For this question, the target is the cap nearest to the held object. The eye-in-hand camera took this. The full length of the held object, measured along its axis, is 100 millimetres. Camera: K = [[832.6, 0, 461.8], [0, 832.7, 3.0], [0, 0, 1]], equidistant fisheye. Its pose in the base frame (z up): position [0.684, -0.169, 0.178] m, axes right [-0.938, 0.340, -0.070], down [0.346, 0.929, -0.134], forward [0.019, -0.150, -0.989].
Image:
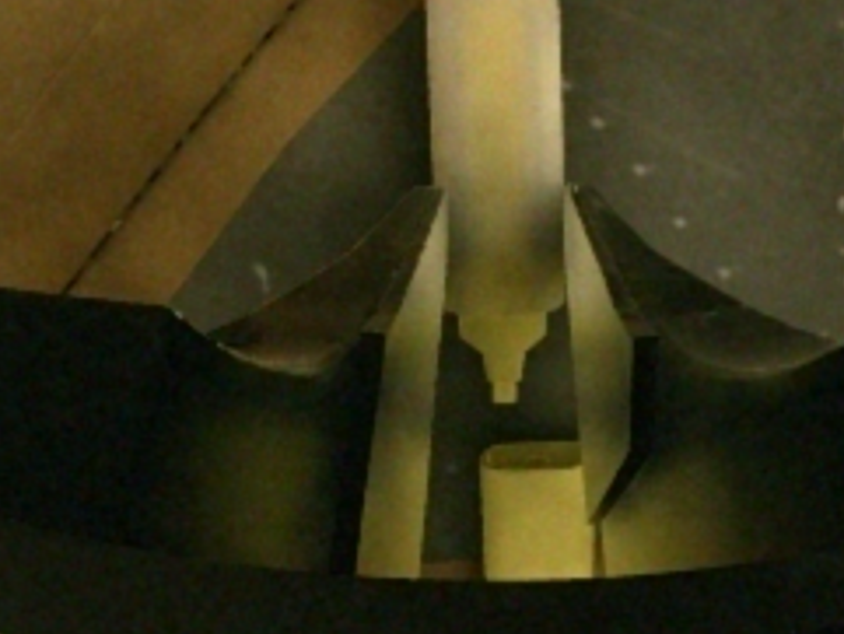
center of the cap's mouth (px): [537, 455]
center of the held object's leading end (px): [504, 401]
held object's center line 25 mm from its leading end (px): [501, 288]
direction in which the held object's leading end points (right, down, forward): [0.04, 1.00, 0.06]
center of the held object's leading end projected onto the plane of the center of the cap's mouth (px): [506, 469]
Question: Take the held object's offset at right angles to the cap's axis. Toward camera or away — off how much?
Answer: 7 mm toward the camera.
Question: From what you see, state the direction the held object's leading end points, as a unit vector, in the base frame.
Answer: [0.31, 0.93, -0.19]
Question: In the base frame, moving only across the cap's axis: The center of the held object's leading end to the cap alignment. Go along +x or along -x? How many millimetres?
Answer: 6 mm -x
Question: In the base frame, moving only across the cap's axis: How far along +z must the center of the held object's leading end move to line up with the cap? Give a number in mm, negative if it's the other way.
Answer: -7
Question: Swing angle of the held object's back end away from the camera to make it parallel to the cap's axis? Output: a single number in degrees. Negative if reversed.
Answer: 11
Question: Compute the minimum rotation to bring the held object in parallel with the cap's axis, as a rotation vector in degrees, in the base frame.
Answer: [11, -3, 1]
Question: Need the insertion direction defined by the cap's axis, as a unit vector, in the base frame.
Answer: [0.31, 0.95, 0.00]
